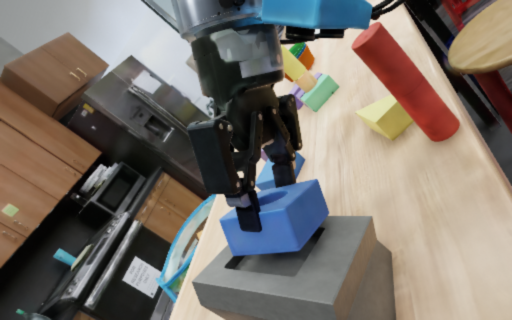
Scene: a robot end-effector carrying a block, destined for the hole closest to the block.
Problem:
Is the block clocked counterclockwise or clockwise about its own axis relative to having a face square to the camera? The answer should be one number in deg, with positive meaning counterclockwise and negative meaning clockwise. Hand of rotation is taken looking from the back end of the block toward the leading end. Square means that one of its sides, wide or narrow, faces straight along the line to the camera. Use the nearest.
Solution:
-36
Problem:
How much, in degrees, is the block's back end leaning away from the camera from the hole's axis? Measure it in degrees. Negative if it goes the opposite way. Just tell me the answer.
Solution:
9
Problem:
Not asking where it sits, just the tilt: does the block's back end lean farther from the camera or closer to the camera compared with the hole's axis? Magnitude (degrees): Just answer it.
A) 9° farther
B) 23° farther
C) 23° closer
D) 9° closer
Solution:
A
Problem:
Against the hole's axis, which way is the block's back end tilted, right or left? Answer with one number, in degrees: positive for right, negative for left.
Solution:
-4
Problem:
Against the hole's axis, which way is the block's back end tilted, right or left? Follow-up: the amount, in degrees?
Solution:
left, 4°
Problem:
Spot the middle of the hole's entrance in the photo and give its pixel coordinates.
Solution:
(275, 247)
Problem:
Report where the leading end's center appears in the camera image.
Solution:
(282, 234)
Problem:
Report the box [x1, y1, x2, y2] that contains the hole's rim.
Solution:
[222, 225, 326, 277]
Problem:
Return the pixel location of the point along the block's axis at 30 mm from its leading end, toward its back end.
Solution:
(271, 206)
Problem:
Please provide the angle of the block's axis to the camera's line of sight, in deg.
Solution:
70°
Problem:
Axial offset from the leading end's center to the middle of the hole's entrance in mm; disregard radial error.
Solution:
10.1 mm
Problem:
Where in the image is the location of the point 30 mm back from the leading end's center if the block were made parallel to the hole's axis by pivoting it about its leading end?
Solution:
(274, 206)
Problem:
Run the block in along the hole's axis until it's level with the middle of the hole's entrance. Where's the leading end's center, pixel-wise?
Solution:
(284, 243)
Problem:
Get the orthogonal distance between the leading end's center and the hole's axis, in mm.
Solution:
10.1 mm
